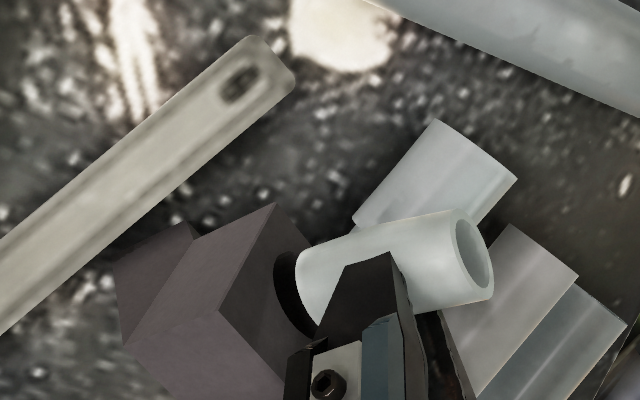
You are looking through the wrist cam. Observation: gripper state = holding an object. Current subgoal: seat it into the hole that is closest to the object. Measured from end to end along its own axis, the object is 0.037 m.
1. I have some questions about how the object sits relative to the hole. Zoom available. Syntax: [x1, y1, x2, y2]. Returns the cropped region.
[200, 60, 540, 400]
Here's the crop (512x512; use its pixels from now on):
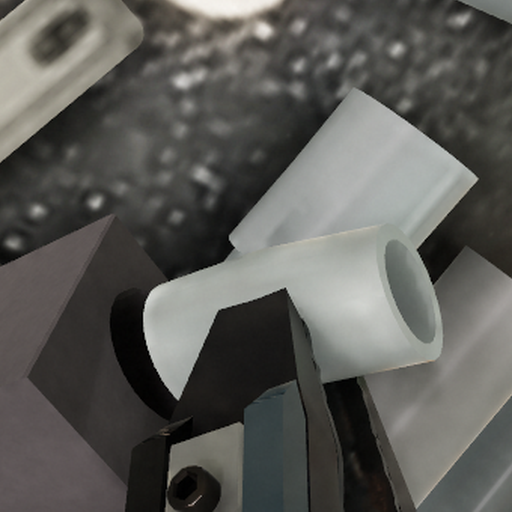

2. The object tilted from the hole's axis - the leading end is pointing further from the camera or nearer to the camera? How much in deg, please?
1° further

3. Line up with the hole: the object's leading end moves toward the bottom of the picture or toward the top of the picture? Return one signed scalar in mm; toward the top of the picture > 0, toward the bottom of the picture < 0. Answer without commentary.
0.4

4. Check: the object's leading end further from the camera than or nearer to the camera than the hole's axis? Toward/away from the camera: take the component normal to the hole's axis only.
nearer

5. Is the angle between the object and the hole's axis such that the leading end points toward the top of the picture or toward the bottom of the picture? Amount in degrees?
5° up

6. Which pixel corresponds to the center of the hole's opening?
(158, 356)

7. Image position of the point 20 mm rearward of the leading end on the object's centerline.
(301, 319)

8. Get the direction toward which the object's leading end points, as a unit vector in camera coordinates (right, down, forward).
[-0.79, 0.28, 0.55]

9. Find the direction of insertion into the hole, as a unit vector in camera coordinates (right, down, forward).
[-0.77, 0.35, 0.52]

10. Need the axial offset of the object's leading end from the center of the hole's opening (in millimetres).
6.6

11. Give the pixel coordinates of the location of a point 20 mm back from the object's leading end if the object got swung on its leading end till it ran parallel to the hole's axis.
(298, 308)

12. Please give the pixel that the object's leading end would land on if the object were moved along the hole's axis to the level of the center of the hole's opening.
(153, 361)

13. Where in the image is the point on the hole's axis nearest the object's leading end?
(192, 343)
